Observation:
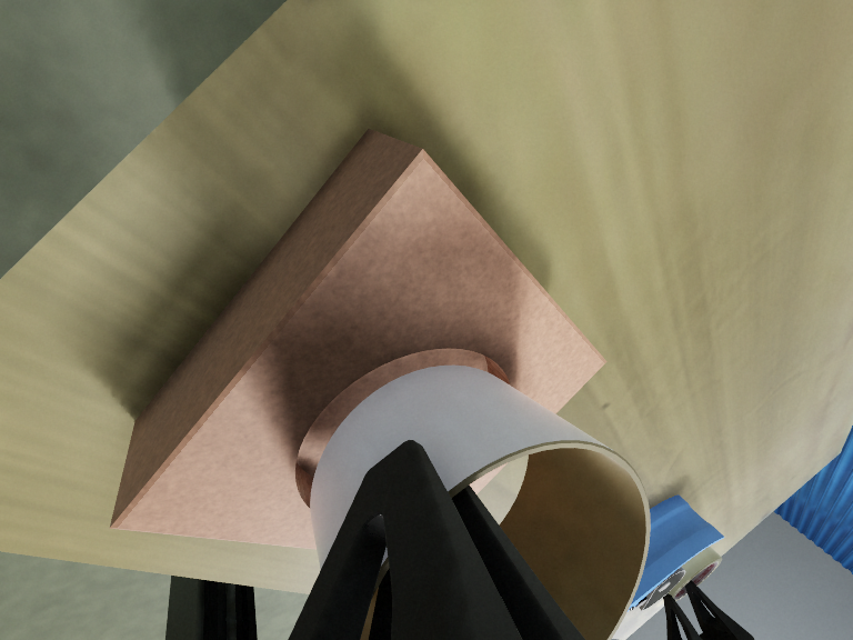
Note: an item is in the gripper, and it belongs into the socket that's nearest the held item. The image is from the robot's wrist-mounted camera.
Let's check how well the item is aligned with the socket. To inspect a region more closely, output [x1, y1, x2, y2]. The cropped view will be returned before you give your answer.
[190, 190, 620, 620]
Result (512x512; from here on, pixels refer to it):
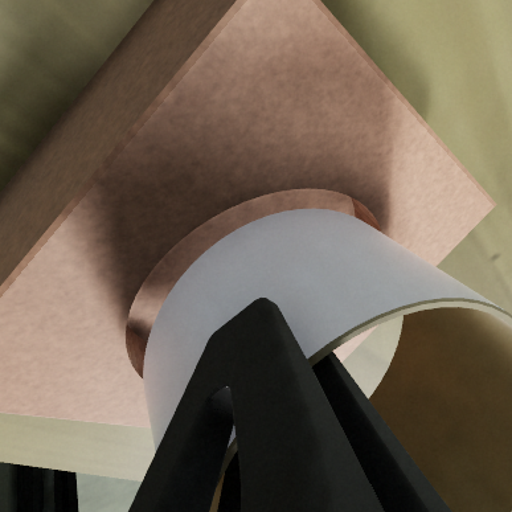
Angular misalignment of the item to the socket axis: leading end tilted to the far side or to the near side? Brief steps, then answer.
If it were straight, the item would be seen about 59° from end-on
It's seen about 43° from end-on
Its tail end leans 59 - 43 = 16° to the near side, so its leading end points to the far side
Final answer: far side
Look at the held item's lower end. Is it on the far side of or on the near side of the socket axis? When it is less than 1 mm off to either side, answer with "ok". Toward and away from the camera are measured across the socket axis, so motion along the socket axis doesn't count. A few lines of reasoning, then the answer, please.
Leading end at [291, 344], socket at [268, 303]
Gap along the axis ≈ 12.7 mm
Pushed straight in, it lands at [272, 310]
Its miss has a component of 7.9 px to the far side
Scale that way ≈ 2.03 px/mm
Offset = 7.9 / 2.03 = 3.9 mm
Final answer: far side
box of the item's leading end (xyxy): [143, 208, 407, 470]
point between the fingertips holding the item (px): [262, 328]
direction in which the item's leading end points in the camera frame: [-0.39, -0.22, 0.89]
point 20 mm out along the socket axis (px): [298, 360]
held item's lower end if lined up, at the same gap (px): [286, 338]
